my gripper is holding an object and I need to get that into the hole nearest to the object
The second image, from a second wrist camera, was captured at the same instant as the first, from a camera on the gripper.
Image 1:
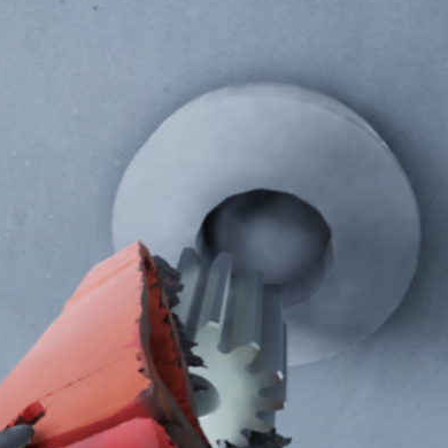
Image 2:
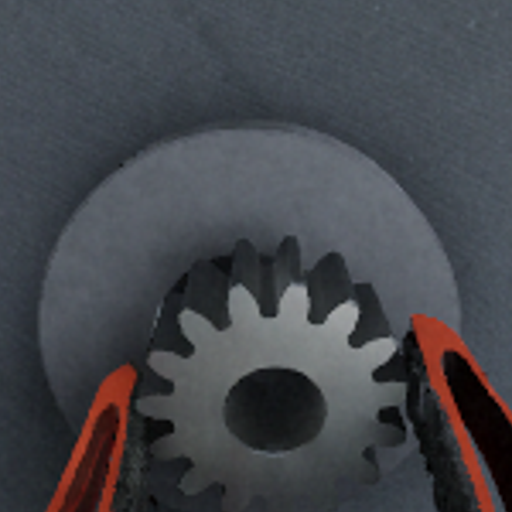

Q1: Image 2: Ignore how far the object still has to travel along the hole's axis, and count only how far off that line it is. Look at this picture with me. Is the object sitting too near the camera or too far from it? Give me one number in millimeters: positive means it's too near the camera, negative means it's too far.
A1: +13.9 mm
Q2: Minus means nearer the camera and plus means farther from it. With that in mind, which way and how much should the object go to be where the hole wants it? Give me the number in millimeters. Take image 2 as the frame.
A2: +13.9 mm
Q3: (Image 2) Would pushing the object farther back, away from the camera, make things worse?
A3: No
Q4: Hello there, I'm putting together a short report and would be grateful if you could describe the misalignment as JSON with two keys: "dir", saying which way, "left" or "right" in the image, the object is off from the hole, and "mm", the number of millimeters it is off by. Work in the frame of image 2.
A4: {"dir": "right", "mm": 5.0}
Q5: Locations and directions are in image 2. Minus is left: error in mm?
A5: 5.0 mm
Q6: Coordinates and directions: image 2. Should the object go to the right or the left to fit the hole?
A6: It should go to the left.
